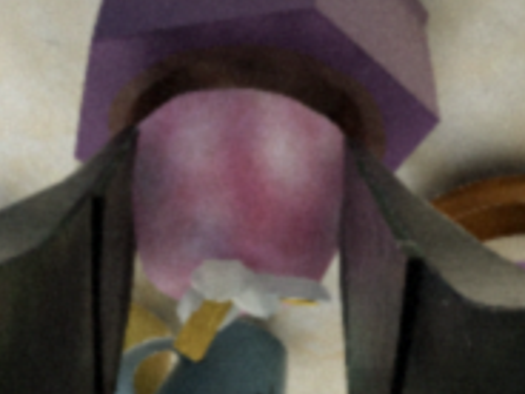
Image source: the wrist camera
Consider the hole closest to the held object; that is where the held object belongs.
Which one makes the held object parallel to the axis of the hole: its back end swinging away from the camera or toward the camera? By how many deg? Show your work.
Leading end at (240, 161)
30 mm back along its center line: (232, 273)
If it were straight, that would be at (233, 276)
The difference has a component of 2.8 px toward the camera
At about 1.84 px/mm, that's 2.8 / 1.84 = 1.5 mm
Its back end leans asin(1.5 / 30) = 3° that way, so its leading end points away from the camera
=> 3° away

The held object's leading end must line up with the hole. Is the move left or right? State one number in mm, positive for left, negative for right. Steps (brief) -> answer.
Leading end at (240, 161), hole at (246, 141)
Gap along the axis ≈ 5.9 mm
Pushed straight in, it lands at (241, 140)
Its miss has a component of 4.4 px left
Scale that way ≈ 4.09 px/mm
Offset = 4.4 / 4.09 = 1.1 mm
=> -1.1

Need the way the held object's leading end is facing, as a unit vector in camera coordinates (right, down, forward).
[0.04, -0.80, 0.60]
